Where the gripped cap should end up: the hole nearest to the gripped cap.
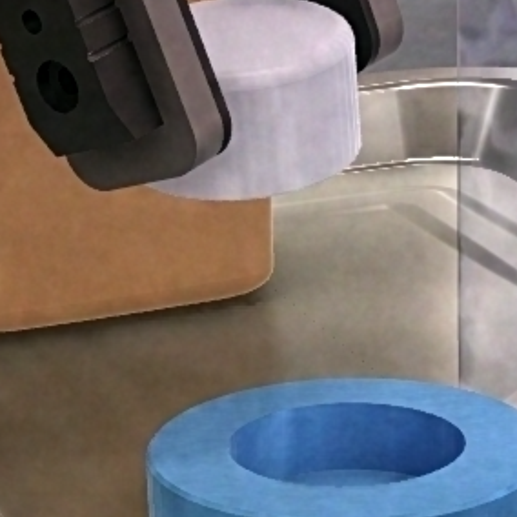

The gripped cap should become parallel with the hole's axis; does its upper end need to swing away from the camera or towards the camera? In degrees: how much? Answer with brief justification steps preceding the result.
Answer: Bottom at (243, 152)
10 mm back along its center line: (238, 78)
If it were straight, that would be at (240, 74)
The difference has a component of 2.8 px towards the camera
At about 1.71 px/mm, that's 2.8 / 1.71 = 1.6 mm
Its upper end leans asin(1.6 / 10) = 9° that way, so its bottom points away from the camera
Answer: away, 9 degrees
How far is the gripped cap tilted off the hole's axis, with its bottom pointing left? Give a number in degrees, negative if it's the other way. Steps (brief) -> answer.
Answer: Bottom at (243, 152)
10 mm back along its center line: (238, 78)
If it were straight, that would be at (240, 74)
The difference has a component of 2.4 px left
At about 8.11 px/mm, that's 2.4 / 8.11 = 0.3 mm
Its upper end leans asin(0.3 / 10) = 2° that way, so its bottom points right
Answer: -2
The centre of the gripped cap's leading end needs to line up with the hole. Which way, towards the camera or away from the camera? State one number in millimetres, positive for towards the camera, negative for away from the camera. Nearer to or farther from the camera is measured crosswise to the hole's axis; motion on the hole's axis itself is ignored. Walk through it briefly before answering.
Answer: Bottom at (243, 152), hole at (345, 442)
Gap along the axis ≈ 37.7 mm
Pushed straight in, it lands at (254, 434)
Its miss has a component of 11.4 px away from the camera
Scale that way ≈ 2.73 px/mm
Offset = 11.4 / 2.73 = 4.2 mm
Answer: 4.2
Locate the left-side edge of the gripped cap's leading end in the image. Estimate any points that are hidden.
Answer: (127, 160)
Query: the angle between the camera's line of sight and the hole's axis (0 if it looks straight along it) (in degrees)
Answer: 69 degrees
